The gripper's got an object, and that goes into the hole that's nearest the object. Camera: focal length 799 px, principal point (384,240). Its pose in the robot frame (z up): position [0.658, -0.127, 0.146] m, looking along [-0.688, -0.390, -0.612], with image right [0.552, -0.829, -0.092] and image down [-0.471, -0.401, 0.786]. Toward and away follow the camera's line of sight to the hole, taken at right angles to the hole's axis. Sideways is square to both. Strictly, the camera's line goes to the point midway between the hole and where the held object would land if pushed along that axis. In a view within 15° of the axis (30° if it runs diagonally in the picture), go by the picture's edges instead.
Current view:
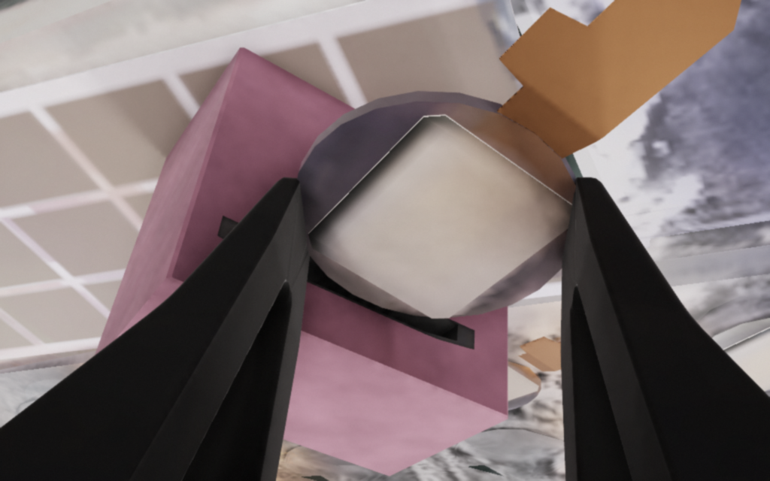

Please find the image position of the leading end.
(357,291)
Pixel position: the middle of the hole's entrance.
(356,289)
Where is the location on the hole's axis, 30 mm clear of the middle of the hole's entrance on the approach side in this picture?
(468,198)
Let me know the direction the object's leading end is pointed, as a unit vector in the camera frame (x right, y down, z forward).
[-0.56, 0.54, 0.63]
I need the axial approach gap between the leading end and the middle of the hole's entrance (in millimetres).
2
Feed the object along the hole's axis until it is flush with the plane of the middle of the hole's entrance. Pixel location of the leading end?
(349,297)
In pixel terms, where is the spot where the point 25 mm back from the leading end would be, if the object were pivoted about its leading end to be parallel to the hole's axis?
(451,214)
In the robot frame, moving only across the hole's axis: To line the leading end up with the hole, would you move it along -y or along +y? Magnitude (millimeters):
1 mm -y
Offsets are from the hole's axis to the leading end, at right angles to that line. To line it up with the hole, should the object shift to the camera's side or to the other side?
the other side
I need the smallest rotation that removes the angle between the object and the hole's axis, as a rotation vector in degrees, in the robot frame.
[0, -5, 0]
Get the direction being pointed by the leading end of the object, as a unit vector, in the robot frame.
[-1.00, 0.00, 0.09]
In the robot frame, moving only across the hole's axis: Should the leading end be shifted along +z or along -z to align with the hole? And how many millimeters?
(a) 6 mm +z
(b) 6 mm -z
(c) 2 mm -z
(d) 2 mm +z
c
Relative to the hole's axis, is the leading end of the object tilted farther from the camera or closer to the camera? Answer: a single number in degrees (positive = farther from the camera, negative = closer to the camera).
-4
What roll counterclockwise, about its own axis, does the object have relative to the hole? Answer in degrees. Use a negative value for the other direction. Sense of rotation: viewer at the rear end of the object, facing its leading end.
-5
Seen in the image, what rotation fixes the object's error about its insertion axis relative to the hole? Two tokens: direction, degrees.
anticlockwise 5
